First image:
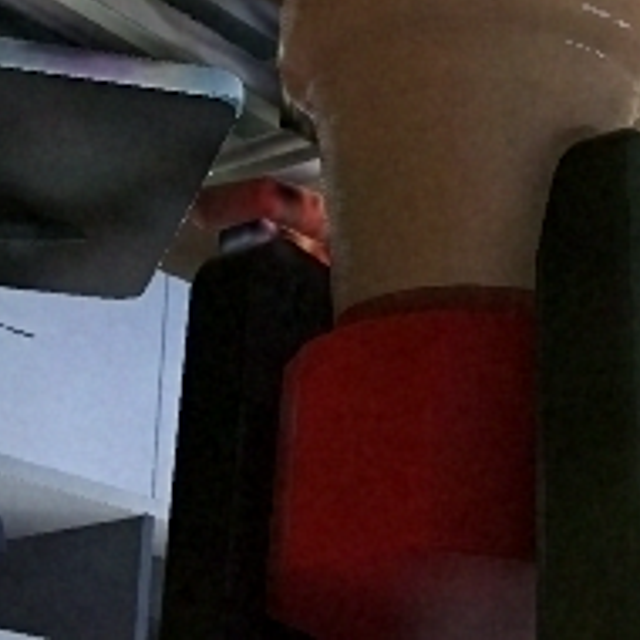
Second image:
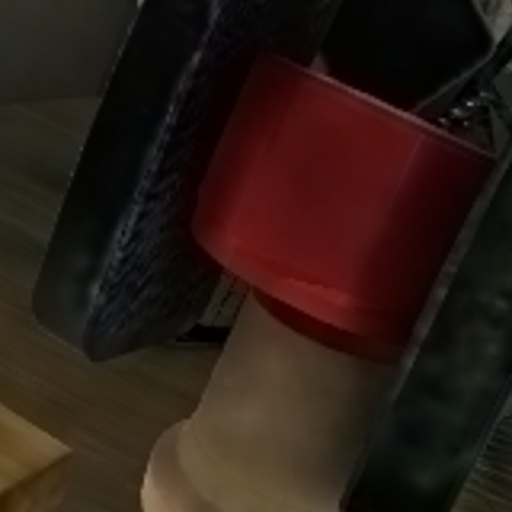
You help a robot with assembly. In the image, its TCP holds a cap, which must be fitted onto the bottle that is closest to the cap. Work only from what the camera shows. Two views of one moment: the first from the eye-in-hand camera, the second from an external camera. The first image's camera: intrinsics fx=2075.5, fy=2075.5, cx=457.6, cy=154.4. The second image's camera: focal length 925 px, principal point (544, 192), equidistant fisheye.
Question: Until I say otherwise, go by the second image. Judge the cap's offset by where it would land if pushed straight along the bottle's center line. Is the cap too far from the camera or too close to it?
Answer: Too close to the camera, by 2 mm.
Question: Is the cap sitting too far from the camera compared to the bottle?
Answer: No
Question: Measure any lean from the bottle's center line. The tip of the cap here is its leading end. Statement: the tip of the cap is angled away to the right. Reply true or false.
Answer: false
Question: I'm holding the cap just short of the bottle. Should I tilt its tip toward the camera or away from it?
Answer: Away from the camera.
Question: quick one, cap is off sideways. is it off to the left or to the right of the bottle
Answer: to the left
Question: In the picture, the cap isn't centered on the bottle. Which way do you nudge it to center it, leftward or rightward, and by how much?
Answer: Rightward, 3 mm
